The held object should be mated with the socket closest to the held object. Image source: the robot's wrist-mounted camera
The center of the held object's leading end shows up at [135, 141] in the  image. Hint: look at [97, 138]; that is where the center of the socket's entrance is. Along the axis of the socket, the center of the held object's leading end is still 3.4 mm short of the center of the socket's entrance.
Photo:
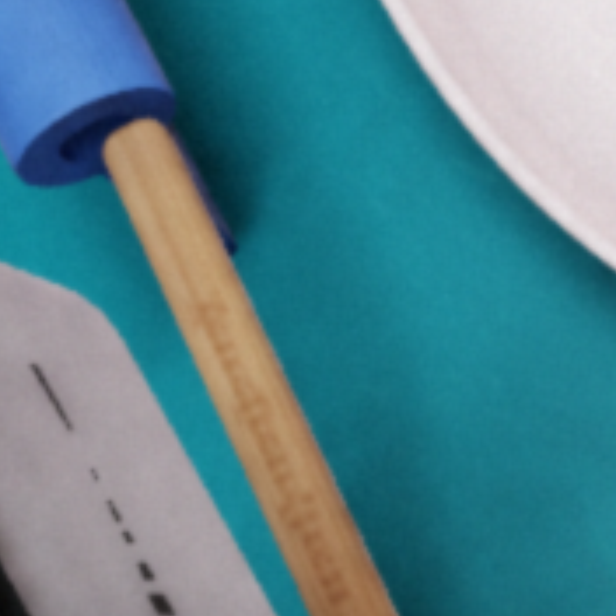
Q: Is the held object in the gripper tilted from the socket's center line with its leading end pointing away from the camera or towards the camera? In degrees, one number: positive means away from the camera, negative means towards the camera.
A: 18

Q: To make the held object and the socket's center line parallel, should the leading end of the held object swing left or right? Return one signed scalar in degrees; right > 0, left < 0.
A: -3

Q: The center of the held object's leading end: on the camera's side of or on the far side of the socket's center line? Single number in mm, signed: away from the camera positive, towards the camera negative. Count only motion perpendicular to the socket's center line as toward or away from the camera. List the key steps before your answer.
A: Leading end at [135, 141], socket at [97, 138]
Gap along the axis ≈ 3.4 mm
Pushed straight in, it lands at [118, 110]
Its miss has a component of 15.8 px towards the camera
Scale that way ≈ 4.05 px/mm
Offset = 15.8 / 4.05 = 3.9 mm
Answer: -3.9

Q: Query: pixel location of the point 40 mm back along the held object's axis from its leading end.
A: [286, 469]
